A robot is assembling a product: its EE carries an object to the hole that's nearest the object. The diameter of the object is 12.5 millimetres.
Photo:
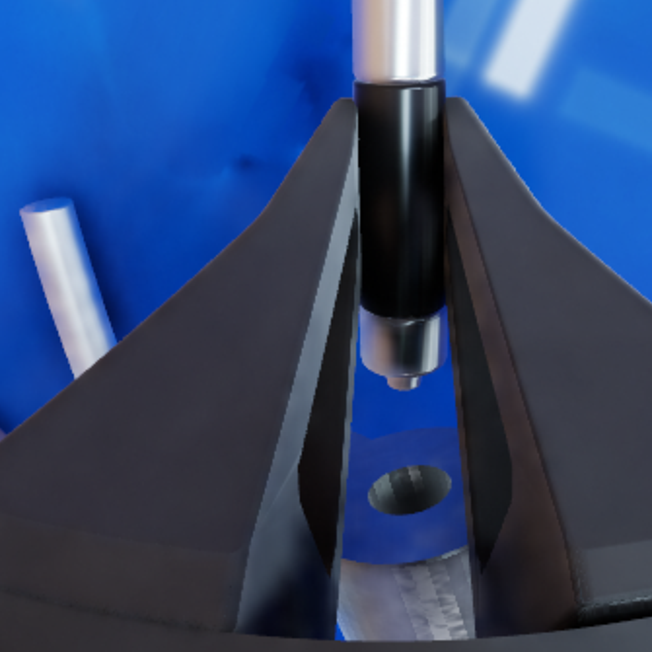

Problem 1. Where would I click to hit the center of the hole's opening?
[409, 489]
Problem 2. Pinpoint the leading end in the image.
[404, 383]
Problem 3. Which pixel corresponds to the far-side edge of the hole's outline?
[403, 467]
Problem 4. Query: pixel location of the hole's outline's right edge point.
[450, 478]
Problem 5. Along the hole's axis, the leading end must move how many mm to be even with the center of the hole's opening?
22.1 mm
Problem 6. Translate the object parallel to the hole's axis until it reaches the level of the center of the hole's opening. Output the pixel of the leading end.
[434, 490]
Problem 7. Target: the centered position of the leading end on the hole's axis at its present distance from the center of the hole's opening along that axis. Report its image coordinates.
[377, 383]
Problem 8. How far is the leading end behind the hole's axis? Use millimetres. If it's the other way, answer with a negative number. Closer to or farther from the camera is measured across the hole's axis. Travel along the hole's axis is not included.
-2.0
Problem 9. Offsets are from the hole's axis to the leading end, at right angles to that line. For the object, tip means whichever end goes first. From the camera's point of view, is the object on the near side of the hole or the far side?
The near side.
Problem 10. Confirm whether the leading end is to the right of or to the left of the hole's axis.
Right
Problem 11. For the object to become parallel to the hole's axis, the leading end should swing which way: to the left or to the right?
Right
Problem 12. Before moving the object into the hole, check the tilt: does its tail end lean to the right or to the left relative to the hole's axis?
Right
